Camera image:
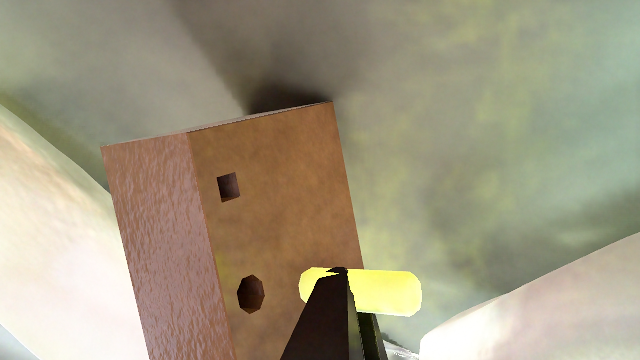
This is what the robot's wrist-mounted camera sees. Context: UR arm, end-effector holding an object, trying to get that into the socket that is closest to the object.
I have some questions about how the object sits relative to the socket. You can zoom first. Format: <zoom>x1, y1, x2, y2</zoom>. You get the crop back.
<zoom>220, 120, 460, 360</zoom>
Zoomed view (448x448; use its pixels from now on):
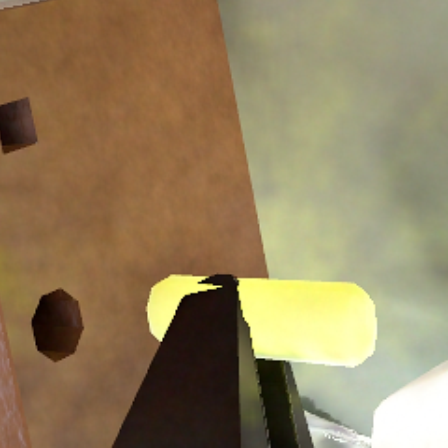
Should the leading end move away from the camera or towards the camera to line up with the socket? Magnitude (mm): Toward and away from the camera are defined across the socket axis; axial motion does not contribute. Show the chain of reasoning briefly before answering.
Leading end at [161, 311], socket at [57, 325]
Gap along the axis ≈ 17.2 mm
Pushed straight in, it lands at [62, 305]
Its miss has a component of 3.5 px away from the camera
Scale that way ≈ 5.56 px/mm
Offset = 3.5 / 5.56 = 0.6 mm
Final answer: Towards, 0.6 mm
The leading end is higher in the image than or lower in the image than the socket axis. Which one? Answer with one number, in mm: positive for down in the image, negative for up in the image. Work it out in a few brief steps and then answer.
Leading end at [161, 311], socket at [57, 325]
Gap along the axis ≈ 17.2 mm
Pushed straight in, it lands at [62, 305]
Its miss has a component of 19.7 px up in the image
Scale that way ≈ 7.78 px/mm
Offset = 19.7 / 7.78 = 2.5 mm
Final answer: -2.5
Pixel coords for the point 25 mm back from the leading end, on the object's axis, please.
[331, 322]
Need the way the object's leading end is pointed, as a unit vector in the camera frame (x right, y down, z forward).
[-0.76, 0.05, 0.65]
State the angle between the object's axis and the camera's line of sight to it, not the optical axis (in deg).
48°
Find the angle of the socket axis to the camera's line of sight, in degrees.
44°
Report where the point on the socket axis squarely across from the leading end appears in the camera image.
[156, 332]
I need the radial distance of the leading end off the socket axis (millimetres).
2.6 mm
